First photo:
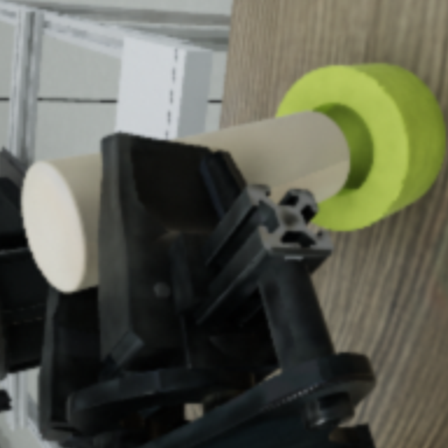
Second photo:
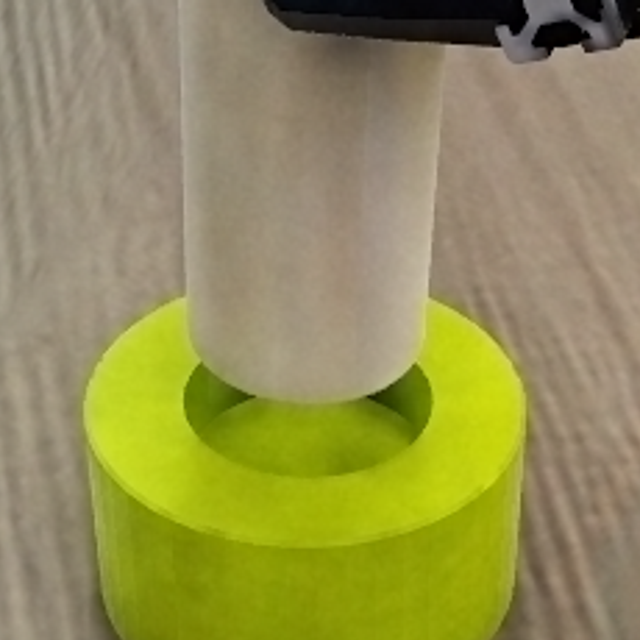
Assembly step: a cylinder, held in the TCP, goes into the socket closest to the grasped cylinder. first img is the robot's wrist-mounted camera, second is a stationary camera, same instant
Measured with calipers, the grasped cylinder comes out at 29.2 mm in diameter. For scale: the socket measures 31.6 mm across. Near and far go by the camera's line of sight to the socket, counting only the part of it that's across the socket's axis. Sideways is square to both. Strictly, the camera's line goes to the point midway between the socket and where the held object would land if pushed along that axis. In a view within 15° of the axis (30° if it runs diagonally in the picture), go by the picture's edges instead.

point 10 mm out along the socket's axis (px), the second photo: (308,336)
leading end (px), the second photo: (307,330)
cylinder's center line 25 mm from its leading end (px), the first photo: (260,173)
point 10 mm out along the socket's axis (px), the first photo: (315,154)
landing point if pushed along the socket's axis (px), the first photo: (332,150)
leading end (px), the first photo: (312,155)
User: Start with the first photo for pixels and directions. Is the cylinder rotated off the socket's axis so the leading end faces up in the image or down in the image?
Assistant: up
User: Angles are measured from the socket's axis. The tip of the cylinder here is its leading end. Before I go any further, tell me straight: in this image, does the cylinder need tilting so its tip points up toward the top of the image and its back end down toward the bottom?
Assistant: No
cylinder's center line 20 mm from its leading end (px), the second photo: (310,201)
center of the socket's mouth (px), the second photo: (309,397)
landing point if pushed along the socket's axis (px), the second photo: (308,399)
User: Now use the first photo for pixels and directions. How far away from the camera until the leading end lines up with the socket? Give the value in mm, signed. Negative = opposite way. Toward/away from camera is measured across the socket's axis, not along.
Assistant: 0
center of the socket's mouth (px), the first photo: (333,150)
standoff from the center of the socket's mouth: 11 mm
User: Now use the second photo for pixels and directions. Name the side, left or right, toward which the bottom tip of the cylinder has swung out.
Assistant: left
